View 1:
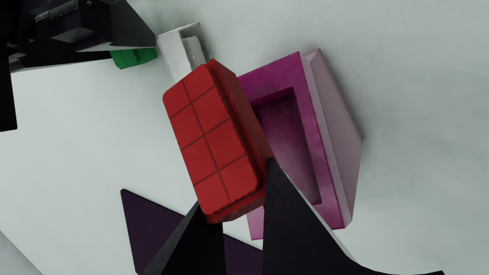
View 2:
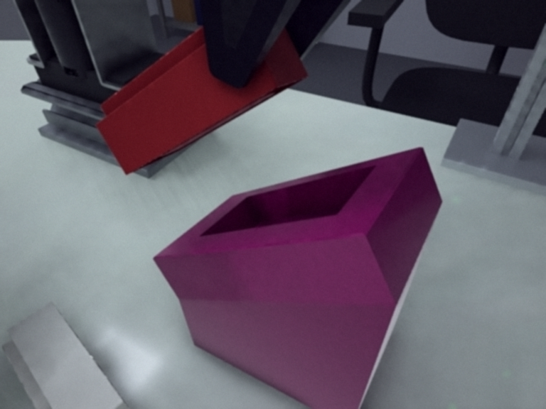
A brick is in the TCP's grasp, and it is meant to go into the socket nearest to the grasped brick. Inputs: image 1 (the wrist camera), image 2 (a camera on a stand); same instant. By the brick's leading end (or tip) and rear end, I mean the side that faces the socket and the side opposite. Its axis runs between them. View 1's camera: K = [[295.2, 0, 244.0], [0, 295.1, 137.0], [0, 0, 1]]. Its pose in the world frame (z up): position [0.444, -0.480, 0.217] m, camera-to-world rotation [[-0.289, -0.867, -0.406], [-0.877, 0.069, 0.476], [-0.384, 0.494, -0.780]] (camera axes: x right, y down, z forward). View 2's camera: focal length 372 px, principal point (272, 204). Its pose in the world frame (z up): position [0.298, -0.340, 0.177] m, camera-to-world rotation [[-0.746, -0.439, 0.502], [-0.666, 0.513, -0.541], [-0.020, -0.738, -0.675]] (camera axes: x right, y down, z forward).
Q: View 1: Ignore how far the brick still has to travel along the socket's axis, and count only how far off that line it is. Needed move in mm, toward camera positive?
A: 8.7 mm
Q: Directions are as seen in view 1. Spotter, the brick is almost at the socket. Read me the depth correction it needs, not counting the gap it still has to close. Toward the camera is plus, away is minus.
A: +8.7 mm
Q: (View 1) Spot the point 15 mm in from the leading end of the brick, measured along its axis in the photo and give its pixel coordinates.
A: (216, 138)
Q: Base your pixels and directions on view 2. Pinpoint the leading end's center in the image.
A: (215, 126)
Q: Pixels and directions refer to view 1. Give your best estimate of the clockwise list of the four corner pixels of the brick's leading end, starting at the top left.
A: (187, 106), (234, 72), (291, 190), (232, 221)
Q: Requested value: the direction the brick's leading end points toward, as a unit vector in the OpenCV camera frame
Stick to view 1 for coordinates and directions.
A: [0.46, 0.16, 0.87]
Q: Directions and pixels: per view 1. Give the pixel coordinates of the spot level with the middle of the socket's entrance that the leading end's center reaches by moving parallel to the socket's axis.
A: (264, 147)
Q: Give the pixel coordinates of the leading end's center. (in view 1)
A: (233, 143)
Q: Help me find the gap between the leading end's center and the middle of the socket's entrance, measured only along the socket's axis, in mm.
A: 35.4
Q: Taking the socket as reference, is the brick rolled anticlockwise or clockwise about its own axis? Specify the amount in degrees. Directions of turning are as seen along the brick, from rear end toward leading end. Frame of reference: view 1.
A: 15.0° anticlockwise
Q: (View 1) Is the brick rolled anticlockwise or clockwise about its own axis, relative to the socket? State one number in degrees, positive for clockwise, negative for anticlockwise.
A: -15.0
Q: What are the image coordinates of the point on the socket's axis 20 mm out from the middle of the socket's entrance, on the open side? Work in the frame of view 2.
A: (257, 155)
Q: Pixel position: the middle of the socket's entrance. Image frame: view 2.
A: (281, 203)
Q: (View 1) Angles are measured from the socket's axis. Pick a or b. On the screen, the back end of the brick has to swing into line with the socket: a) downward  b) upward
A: a
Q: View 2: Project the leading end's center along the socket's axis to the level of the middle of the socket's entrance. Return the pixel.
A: (262, 215)
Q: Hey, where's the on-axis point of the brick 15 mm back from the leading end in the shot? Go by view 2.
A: (193, 85)
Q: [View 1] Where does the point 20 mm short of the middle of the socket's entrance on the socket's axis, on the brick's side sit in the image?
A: (263, 148)
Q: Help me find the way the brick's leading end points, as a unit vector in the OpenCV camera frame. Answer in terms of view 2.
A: [0.46, 0.86, 0.20]
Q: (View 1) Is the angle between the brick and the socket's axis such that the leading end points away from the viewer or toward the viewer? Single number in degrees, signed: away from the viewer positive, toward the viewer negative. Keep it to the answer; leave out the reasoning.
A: 0.8
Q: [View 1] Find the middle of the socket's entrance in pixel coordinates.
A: (278, 150)
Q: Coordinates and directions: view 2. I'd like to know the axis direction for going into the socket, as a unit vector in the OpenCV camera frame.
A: [0.43, 0.86, 0.28]
